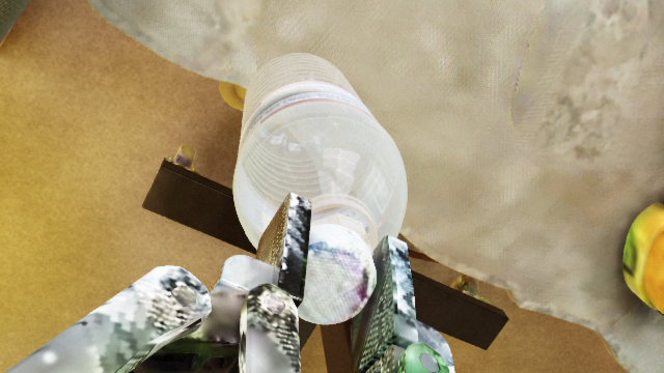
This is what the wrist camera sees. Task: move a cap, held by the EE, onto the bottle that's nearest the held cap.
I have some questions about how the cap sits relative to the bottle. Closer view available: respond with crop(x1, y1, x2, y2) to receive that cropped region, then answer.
crop(250, 170, 420, 340)
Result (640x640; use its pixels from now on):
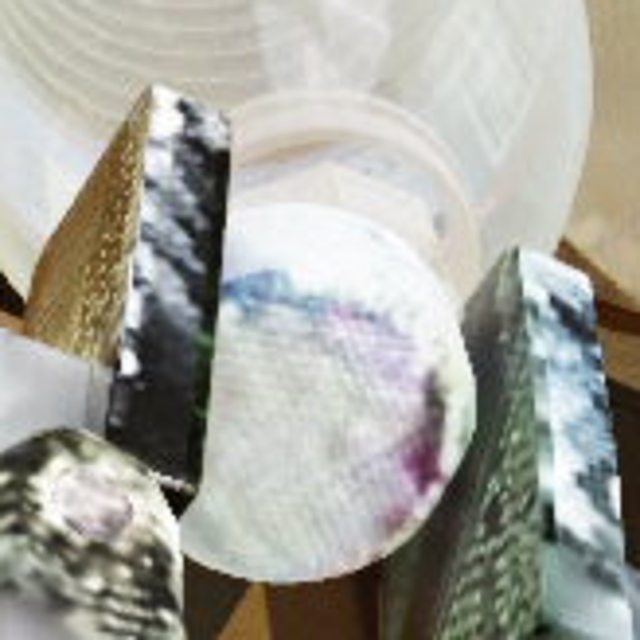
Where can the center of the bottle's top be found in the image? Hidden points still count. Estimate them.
(333, 330)
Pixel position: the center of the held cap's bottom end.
(283, 363)
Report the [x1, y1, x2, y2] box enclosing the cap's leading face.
[107, 201, 456, 516]
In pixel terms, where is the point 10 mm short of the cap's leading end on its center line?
(298, 429)
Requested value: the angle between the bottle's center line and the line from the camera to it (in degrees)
30°
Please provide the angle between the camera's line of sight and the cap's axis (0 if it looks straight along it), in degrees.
29°
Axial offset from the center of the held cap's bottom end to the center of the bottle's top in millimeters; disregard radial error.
2.8 mm
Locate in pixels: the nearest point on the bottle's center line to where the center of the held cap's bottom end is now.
(337, 347)
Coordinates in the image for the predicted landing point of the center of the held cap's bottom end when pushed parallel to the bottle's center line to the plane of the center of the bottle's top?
(279, 345)
